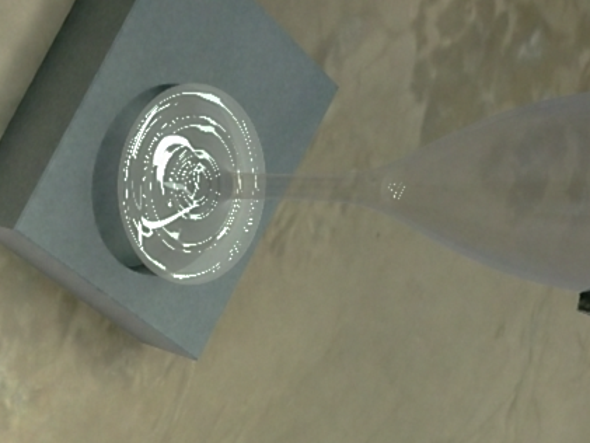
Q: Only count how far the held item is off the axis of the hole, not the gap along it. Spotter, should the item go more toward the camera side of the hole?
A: No
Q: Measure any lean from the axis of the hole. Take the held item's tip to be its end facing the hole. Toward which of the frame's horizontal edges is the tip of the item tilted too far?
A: Toward the bottom edge
